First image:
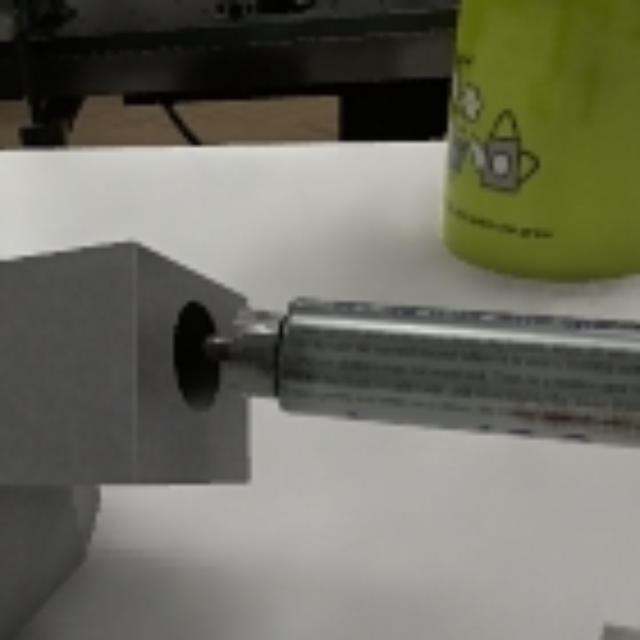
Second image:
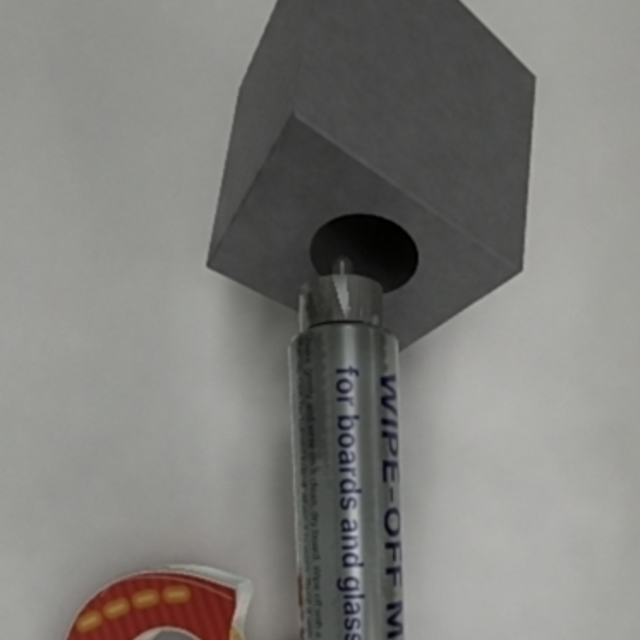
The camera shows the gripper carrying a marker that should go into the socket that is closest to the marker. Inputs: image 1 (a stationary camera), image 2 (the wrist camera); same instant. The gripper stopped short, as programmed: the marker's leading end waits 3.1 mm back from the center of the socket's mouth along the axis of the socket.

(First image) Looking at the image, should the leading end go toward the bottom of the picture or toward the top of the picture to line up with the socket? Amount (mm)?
1.7 mm down

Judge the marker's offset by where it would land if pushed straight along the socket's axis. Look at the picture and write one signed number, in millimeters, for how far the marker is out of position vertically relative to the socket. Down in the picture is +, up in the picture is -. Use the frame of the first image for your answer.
-1.7 mm

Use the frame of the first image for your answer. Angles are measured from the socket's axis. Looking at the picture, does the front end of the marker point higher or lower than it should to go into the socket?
higher

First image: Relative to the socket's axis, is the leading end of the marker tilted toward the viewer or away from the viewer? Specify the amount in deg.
14° toward

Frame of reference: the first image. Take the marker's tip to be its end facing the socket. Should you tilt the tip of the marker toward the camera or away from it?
away

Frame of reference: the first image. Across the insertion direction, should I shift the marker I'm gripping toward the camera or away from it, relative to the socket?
I should shift it away from the camera.

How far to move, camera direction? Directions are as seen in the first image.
4.8 mm away from the camera.
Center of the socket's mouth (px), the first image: [198, 357]
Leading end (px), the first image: [203, 346]
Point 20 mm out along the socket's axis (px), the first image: [311, 348]
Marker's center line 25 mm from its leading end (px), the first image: [358, 359]
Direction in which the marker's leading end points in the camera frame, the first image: [-0.97, -0.10, 0.22]
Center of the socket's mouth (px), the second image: [363, 258]
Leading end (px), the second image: [340, 257]
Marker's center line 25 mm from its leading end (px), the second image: [345, 408]
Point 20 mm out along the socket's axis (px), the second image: [350, 362]
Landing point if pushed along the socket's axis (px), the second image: [342, 241]
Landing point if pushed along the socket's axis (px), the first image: [185, 348]
